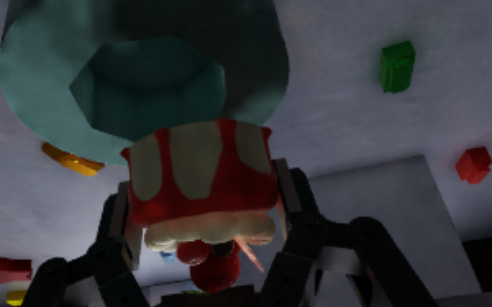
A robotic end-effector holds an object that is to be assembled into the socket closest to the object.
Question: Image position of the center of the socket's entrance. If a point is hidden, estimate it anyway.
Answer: (150, 97)
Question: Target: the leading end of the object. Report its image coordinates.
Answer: (195, 146)
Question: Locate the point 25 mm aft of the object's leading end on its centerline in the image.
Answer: (203, 199)
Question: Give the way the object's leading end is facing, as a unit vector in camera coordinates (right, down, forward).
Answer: [-0.14, -0.97, 0.22]
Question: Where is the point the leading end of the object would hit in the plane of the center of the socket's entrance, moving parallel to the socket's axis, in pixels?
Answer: (192, 112)
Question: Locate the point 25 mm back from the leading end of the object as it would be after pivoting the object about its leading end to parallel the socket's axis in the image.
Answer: (201, 194)
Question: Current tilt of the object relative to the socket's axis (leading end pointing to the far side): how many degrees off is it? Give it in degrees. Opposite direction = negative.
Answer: -16.4
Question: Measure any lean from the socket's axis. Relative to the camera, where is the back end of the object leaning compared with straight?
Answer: Away from the camera
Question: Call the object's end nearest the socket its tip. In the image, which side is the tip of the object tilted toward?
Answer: Left
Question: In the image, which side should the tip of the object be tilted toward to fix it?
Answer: Right
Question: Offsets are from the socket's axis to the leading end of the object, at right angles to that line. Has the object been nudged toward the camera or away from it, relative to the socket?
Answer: Away from it
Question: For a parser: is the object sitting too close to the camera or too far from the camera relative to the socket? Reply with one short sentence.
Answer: It is too far from the camera.
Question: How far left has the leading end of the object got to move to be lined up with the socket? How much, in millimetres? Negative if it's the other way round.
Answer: 18.8
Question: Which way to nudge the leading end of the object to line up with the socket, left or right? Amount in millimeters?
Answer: 18.8 mm left
